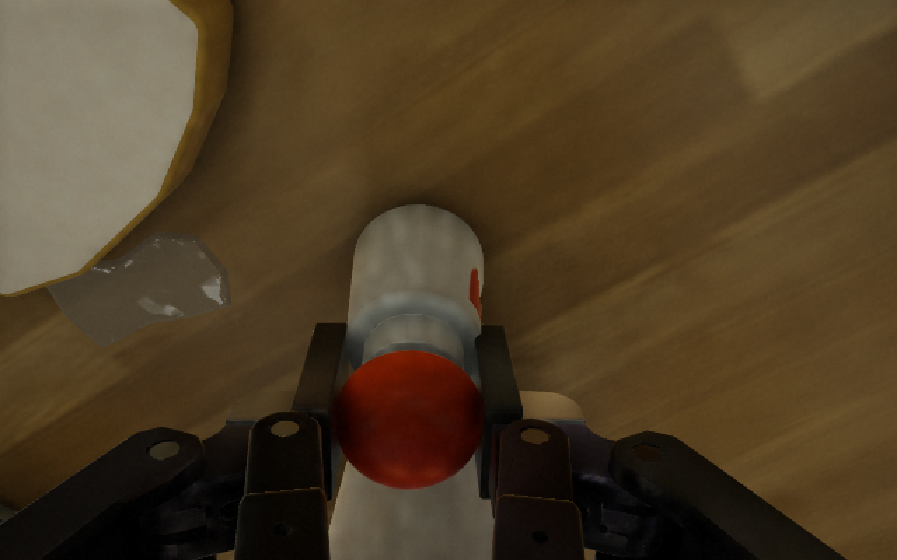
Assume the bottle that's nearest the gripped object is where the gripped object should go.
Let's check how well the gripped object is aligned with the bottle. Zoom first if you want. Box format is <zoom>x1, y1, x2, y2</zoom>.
<zoom>300, 290, 550, 540</zoom>
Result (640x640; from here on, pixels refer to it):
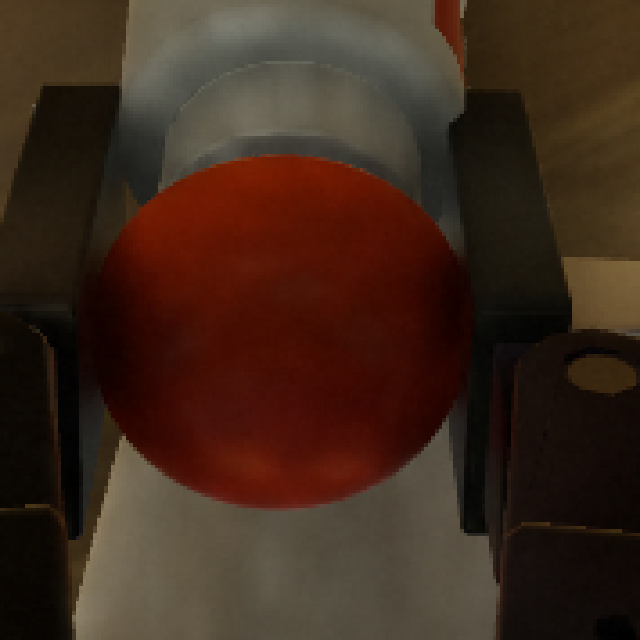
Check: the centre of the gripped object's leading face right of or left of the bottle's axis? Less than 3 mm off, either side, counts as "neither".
neither
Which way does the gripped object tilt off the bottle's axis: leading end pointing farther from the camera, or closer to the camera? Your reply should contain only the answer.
Farther
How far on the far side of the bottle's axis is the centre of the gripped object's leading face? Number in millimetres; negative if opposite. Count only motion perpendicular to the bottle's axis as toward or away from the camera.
+2.4
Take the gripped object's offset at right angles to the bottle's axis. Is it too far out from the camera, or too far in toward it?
Too far out from the camera, 2.4 mm.
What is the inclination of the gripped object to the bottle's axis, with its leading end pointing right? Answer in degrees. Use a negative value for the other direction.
-1
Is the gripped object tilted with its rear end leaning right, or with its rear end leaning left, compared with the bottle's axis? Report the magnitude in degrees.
Right, 1 degree
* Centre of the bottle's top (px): (288, 239)
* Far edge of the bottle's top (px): (282, 339)
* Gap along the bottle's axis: 6.0 mm
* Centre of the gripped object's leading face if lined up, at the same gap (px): (285, 288)
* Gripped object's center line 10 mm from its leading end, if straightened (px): (276, 401)
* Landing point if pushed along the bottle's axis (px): (284, 261)
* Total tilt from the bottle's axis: 8 degrees
